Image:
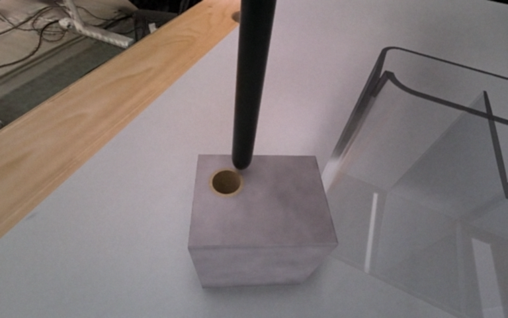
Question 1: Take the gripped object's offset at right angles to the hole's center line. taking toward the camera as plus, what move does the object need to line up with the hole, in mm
+5.5 mm
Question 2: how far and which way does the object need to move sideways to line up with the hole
5.2 mm left
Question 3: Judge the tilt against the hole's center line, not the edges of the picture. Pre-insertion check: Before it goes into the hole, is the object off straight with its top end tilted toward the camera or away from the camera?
Its top end is tilted 1.9° away from the camera.
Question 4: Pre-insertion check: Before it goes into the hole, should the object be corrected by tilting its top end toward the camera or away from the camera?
Its top end should be tilted 1.9° toward the camera.
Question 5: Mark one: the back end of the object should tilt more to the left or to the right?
left
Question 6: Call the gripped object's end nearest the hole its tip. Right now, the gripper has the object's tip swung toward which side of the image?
Left
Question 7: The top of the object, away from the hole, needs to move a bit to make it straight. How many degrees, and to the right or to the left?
1.5° to the left
